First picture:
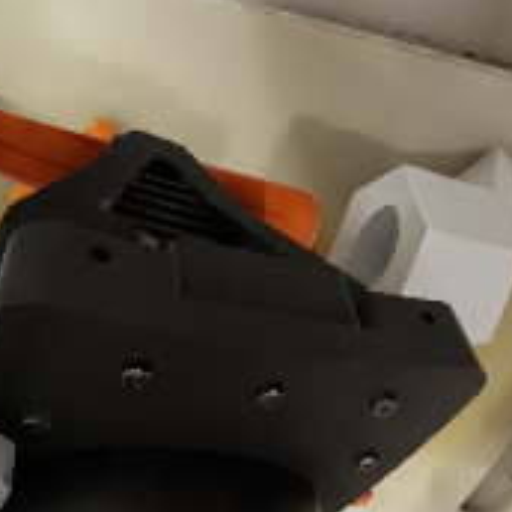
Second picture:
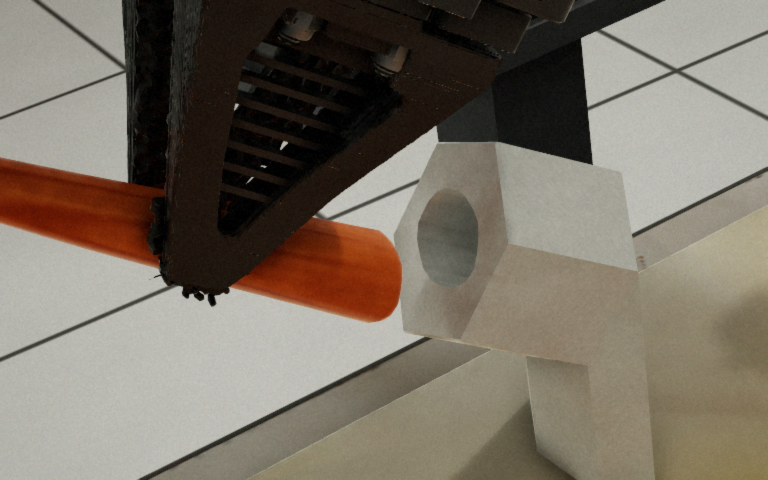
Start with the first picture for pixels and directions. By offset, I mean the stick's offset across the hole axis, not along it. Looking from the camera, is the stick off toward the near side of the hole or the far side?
Far side
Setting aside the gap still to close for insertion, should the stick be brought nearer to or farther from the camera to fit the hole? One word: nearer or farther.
nearer
